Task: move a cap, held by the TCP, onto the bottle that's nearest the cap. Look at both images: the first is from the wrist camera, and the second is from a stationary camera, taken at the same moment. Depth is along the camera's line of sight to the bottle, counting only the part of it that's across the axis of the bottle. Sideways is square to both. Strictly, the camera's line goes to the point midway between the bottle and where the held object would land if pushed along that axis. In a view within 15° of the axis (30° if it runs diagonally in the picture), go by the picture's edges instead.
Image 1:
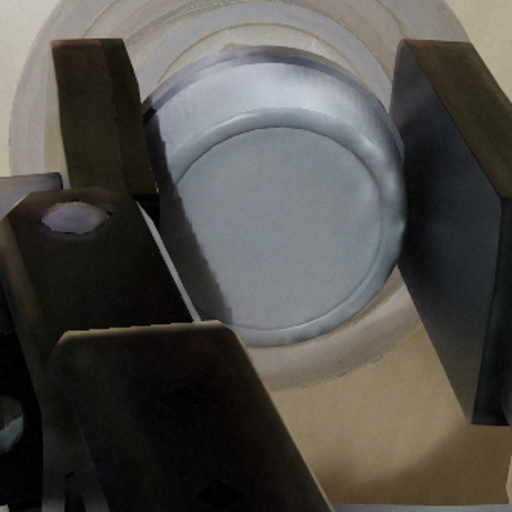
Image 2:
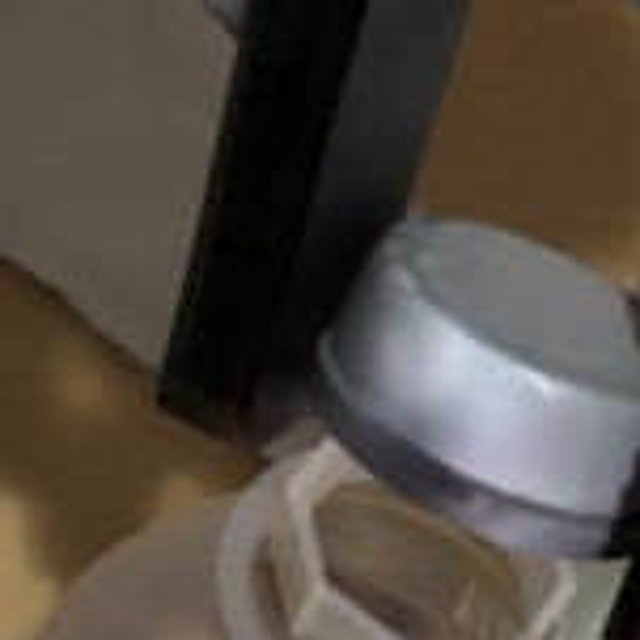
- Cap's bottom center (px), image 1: (256, 184)
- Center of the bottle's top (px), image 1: (259, 141)
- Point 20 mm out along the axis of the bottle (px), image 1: (261, 137)
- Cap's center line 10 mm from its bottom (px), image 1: (270, 225)
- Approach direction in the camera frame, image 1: [0.17, 0.06, 0.98]
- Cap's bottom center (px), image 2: (495, 444)
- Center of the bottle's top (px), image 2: (437, 535)
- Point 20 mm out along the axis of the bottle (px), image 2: (526, 369)
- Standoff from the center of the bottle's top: 7.4 mm
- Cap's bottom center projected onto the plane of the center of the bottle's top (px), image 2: (464, 500)
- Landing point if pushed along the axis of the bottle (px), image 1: (255, 184)
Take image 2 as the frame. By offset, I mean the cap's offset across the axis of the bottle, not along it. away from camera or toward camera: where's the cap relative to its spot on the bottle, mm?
away from camera, 4.6 mm
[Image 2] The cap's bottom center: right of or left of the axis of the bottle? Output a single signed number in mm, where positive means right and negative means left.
+0.6
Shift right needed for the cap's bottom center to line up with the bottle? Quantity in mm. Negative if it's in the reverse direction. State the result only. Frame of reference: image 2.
-0.6
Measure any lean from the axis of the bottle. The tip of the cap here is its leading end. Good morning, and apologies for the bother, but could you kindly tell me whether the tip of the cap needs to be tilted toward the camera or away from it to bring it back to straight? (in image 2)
Away
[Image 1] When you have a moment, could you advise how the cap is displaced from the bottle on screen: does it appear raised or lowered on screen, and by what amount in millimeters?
Lowered, 4.6 mm
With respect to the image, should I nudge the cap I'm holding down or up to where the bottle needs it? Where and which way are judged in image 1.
up
